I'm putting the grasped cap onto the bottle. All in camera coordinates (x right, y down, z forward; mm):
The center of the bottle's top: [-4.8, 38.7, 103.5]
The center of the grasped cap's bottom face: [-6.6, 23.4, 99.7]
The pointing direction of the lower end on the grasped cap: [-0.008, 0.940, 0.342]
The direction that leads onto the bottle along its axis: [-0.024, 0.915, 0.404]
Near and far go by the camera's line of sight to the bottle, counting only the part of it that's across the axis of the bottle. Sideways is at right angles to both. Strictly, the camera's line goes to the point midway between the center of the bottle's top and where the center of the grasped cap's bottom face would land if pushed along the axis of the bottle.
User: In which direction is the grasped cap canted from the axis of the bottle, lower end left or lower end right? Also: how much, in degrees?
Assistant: 1° right
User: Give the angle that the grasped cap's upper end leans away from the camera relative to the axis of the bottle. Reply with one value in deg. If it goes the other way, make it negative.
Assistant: 4
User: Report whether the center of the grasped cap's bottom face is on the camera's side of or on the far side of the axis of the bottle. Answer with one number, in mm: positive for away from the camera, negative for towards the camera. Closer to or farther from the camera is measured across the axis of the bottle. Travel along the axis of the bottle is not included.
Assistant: 2.8
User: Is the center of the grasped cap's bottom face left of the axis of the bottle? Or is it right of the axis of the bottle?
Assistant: Left
